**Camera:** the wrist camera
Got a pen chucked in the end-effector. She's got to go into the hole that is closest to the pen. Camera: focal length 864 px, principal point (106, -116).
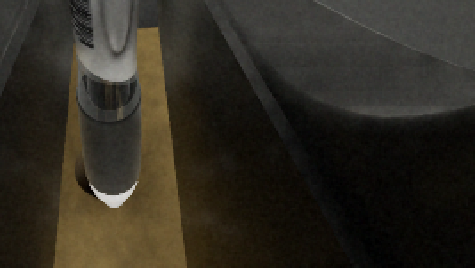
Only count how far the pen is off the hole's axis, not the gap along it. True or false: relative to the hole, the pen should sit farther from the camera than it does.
True

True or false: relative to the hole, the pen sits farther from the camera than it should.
False

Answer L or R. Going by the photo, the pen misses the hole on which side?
R
